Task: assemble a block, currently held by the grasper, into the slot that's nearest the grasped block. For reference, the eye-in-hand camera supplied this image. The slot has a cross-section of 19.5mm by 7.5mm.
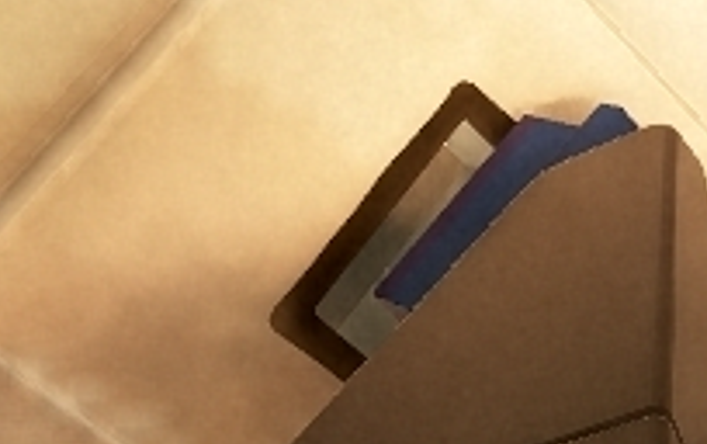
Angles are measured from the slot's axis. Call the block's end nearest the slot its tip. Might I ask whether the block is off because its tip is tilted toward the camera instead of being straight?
Yes
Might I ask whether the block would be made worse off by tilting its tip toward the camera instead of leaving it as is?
Yes
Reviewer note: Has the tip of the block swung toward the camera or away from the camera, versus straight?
The tip has swung 6.8° toward the camera.
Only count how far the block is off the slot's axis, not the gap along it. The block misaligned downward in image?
No
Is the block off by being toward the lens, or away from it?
Away from the lens, 1.8 mm.
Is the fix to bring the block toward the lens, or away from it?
Toward the lens, 1.8 mm.
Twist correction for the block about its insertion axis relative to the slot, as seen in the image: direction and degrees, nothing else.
counterclockwise 3.4°
